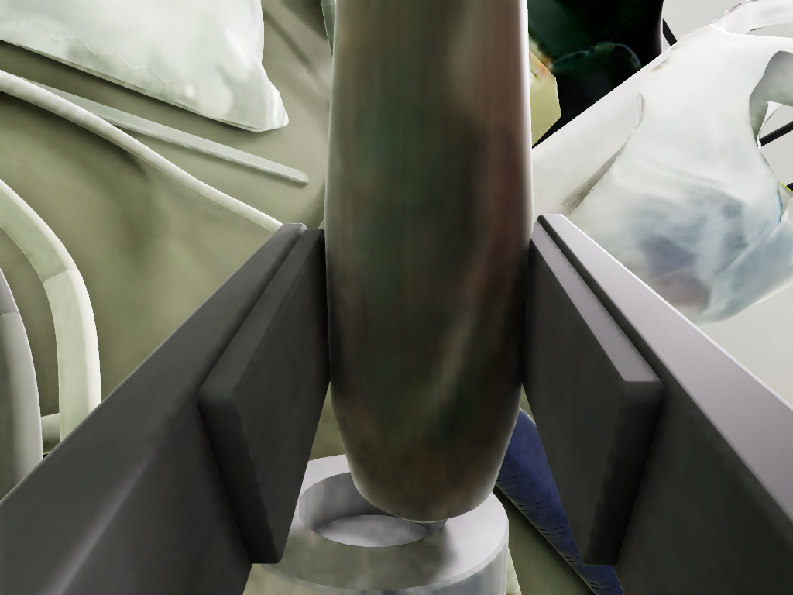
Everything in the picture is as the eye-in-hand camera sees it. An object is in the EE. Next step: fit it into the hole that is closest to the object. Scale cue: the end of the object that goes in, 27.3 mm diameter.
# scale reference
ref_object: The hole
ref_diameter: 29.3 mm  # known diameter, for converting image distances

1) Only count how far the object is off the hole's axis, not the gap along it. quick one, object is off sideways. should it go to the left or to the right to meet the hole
to the left

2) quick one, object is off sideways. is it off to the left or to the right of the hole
to the right

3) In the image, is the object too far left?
No

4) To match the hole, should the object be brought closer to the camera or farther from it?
Farther

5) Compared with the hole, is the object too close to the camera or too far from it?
Too close

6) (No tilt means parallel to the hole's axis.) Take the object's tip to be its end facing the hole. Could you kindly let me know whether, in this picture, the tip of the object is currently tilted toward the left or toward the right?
The tip is tilted toward the right.

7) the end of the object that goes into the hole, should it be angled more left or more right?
left

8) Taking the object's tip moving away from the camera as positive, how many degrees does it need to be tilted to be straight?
-15°

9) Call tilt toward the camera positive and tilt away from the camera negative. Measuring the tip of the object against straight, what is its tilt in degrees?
-15°
